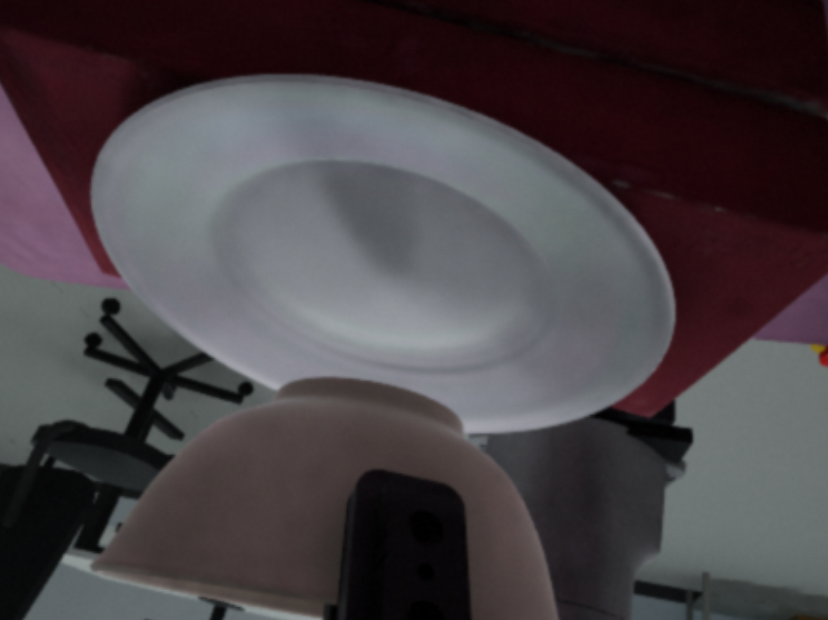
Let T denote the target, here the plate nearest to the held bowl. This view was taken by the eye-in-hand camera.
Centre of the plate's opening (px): (371, 316)
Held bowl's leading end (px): (369, 415)
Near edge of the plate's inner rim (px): (422, 111)
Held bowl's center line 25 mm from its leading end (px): (353, 499)
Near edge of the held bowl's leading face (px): (381, 382)
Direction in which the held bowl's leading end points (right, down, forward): [0.15, -0.89, 0.43]
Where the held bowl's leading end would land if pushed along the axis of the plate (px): (394, 323)
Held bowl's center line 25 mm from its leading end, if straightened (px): (347, 497)

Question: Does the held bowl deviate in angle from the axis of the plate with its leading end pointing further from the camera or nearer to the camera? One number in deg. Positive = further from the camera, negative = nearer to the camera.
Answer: -3

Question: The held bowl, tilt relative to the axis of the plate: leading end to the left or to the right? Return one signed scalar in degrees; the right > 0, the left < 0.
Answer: -4

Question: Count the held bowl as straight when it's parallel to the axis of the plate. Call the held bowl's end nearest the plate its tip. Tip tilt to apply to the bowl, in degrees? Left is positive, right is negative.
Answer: -4°

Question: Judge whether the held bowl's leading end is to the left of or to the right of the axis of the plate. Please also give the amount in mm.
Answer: Right, 7.9 mm

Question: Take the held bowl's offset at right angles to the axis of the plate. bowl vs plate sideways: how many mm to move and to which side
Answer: 7.9 mm, left
